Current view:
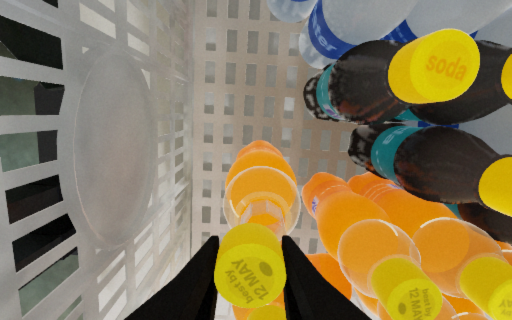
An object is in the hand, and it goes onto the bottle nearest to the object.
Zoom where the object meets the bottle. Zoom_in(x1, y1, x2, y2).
zoom_in(180, 180, 320, 320)
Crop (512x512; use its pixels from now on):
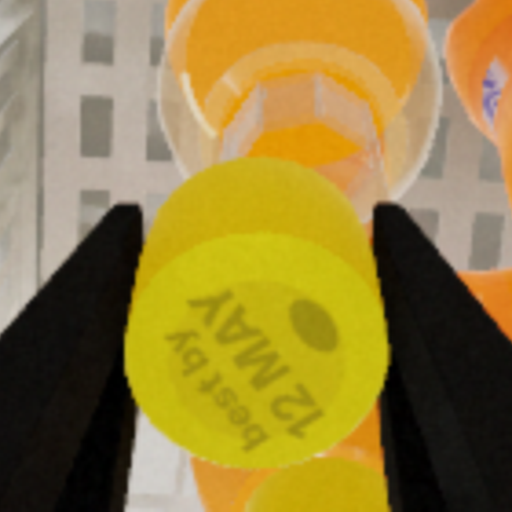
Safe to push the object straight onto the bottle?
No. Shift the object 6.1 mm right and 4.9 mm to the near side. Then guide it straight on.
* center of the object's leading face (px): [257, 261]
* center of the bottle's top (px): [304, 193]
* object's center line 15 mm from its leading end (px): [257, 338]
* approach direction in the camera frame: [0.00, -0.19, 0.98]
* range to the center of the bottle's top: 12.3 cm
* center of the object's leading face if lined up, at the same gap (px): [306, 224]
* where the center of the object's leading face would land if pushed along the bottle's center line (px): [258, 227]
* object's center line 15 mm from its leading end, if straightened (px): [253, 338]
